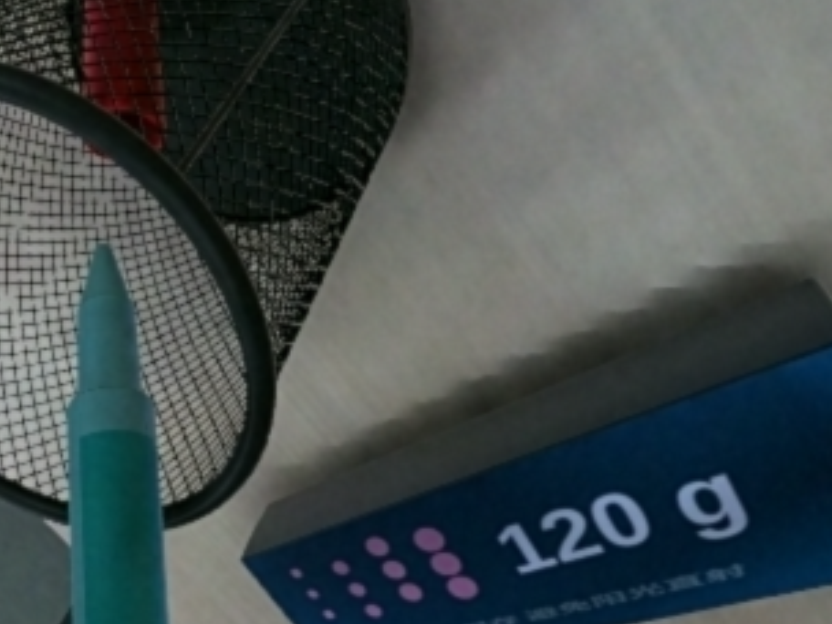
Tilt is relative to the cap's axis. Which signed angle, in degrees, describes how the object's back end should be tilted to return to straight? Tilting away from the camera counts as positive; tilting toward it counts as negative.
+7.2°

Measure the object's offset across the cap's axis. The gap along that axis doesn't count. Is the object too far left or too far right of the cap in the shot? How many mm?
Left, 5 mm

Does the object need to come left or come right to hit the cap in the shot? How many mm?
Right, 5 mm

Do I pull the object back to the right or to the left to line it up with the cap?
right
